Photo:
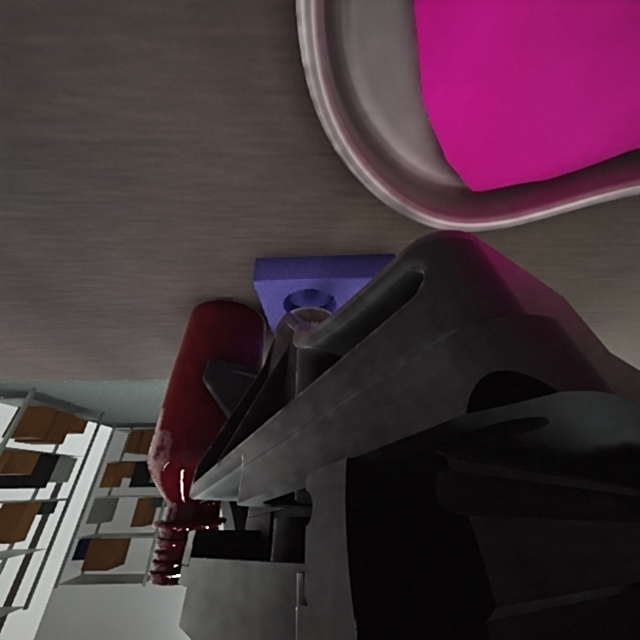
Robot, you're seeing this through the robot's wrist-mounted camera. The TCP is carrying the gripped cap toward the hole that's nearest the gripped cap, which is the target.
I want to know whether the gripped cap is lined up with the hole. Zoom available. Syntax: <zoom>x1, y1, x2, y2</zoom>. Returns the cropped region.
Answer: <zoom>260, 260, 360, 360</zoom>
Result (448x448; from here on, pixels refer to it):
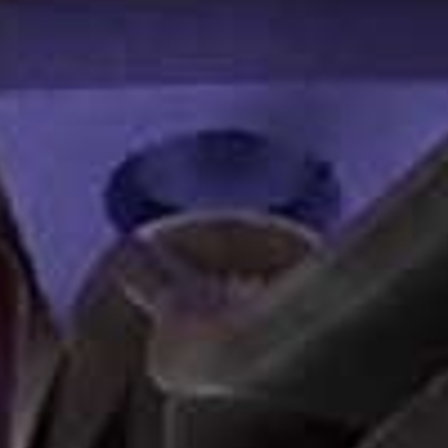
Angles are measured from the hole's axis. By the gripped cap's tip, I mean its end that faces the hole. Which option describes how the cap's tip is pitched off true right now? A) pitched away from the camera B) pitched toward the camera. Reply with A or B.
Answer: A
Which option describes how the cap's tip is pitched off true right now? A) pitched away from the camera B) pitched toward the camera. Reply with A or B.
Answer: A
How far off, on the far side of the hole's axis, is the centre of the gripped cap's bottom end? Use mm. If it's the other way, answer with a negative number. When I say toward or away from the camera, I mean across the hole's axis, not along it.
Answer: -1
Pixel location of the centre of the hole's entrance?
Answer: (223, 205)
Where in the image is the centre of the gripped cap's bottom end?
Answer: (223, 290)
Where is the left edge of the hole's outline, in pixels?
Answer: (103, 204)
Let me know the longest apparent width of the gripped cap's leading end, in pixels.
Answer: 247
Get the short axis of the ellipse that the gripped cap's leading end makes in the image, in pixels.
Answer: 155
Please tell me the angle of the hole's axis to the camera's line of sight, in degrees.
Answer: 55
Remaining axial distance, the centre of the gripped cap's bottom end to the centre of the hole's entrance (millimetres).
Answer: 13 mm
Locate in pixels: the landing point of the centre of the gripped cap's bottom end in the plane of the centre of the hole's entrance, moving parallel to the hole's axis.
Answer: (223, 202)
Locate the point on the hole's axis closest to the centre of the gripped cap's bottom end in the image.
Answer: (223, 293)
